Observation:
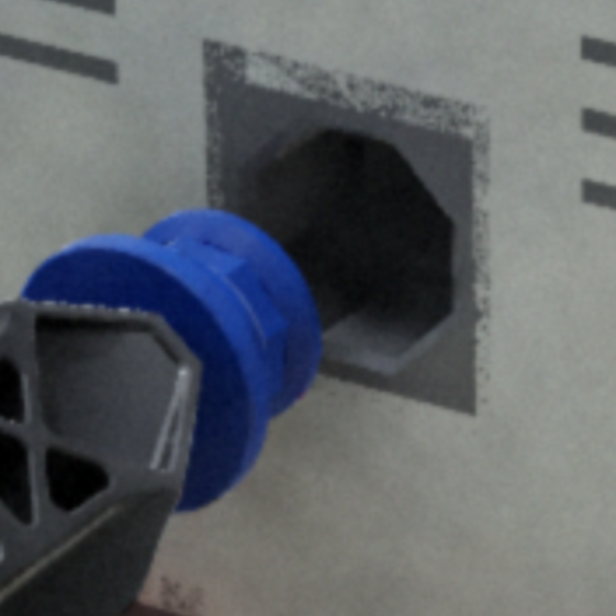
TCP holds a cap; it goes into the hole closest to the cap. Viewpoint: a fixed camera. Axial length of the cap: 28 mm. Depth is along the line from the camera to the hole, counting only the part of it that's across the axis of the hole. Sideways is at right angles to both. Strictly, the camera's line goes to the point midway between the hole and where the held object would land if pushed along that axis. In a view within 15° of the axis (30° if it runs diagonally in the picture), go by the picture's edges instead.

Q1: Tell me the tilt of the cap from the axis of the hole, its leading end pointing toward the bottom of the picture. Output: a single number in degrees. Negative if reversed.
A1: -1.8

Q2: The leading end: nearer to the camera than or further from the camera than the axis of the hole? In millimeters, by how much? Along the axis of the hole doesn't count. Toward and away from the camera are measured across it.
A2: further, 6.3 mm

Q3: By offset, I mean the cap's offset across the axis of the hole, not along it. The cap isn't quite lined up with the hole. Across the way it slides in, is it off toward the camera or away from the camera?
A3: away
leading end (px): (240, 303)
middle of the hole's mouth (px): (348, 243)
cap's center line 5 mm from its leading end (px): (205, 328)
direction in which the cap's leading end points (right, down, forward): [0.59, -0.39, 0.71]

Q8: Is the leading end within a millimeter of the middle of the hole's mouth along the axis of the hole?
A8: no
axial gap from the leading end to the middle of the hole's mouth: 7.6 mm
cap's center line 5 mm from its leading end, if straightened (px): (204, 326)
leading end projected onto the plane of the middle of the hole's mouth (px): (294, 269)
